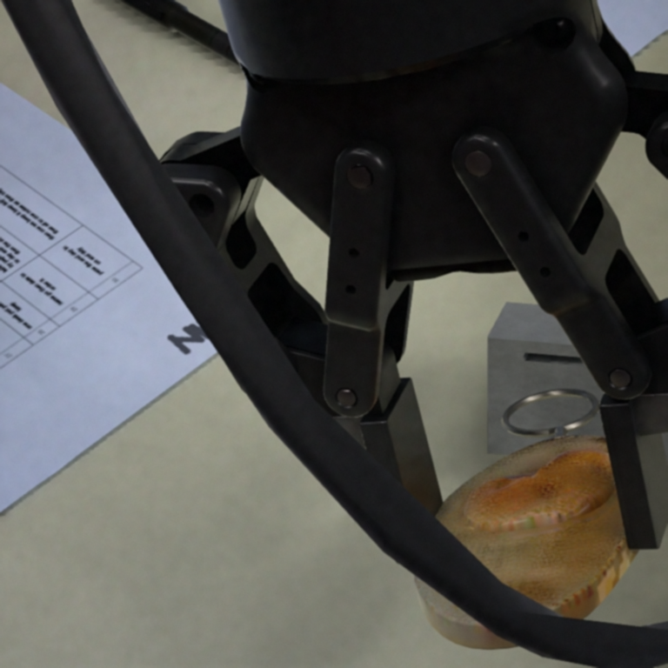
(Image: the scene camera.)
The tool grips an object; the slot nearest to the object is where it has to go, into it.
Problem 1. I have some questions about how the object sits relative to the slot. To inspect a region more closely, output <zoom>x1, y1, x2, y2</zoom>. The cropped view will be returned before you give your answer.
<zoom>388, 310, 668, 590</zoom>
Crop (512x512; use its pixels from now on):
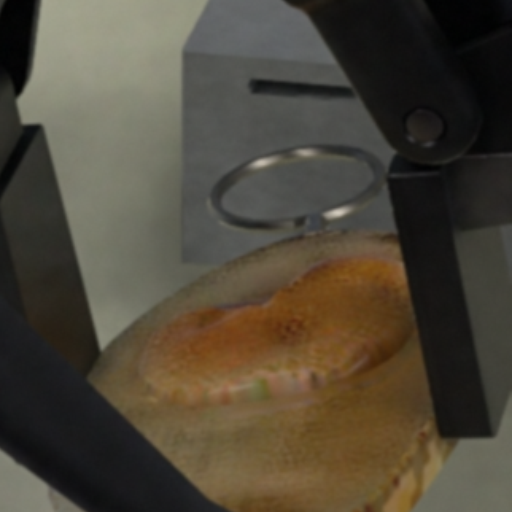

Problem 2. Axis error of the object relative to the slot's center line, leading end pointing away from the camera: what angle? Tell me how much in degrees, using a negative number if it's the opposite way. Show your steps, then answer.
Leading end at (312, 149)
50 mm back along its center line: (249, 309)
If it were straight, that would be at (246, 301)
The difference has a component of 5.8 px further from the camera
At about 6.57 px/mm, that's 5.8 / 6.57 = 0.9 mm
Its back end leans asin(0.9 / 50) = 1° that way, so its leading end points nearer to the camera
=> -1

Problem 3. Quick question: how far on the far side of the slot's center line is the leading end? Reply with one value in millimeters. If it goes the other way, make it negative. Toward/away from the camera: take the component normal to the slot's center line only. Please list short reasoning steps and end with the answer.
Leading end at (312, 149), slot at (335, 93)
Gap along the axis ≈ 13.1 mm
Pushed straight in, it lands at (328, 113)
Its miss has a component of 21.5 px further from the camera
Scale that way ≈ 6.11 px/mm
Offset = 21.5 / 6.11 = 3.5 mm
=> 3.5

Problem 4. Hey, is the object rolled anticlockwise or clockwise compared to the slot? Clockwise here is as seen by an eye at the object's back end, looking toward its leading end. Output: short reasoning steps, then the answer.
Across its leading end, its midline runs from (273, 153) to (351, 145)
Matched to the slot, that would run from (272, 146) to (352, 153)
So it's rolled about 11° anticlockwise
=> anticlockwise

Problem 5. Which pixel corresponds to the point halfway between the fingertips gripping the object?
(274, 423)

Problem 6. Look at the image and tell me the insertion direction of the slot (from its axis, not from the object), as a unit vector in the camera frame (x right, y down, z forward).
[0.27, -0.38, 0.88]

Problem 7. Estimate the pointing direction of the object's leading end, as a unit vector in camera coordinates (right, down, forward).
[0.26, -0.40, 0.88]
